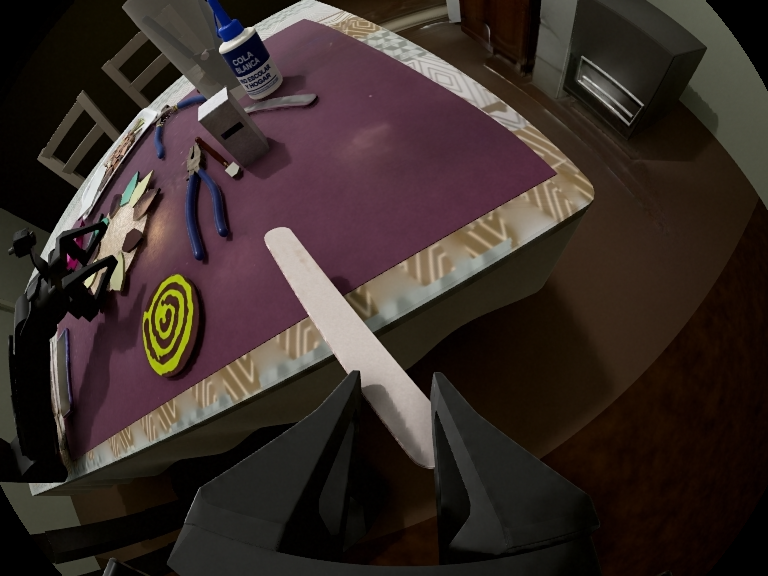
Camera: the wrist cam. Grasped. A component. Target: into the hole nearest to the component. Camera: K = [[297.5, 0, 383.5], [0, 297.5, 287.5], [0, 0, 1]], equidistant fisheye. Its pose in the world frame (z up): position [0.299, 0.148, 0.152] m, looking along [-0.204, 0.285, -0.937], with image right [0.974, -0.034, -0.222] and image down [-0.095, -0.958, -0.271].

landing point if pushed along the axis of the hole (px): [244, 123]
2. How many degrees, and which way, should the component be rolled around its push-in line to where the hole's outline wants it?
27° counterclockwise.
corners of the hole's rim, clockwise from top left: [221, 135], [239, 121], [243, 126], [225, 139]
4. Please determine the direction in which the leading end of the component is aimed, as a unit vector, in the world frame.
[-0.61, 0.74, -0.27]
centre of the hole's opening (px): [232, 130]
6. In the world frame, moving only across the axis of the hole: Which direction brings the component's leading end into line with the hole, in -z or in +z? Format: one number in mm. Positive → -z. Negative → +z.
-1
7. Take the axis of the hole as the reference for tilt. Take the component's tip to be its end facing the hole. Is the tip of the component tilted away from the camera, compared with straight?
Yes
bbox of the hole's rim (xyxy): [221, 121, 243, 139]
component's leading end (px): [274, 230]
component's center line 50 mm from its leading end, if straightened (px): [294, 290]
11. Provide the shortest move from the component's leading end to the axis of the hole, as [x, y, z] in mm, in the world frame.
[-13.6, -6.1, 0.7]
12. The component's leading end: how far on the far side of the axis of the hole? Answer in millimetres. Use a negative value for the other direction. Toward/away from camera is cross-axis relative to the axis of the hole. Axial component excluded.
-5
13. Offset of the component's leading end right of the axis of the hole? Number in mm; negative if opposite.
+14
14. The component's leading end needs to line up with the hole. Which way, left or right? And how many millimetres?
left, 14 mm
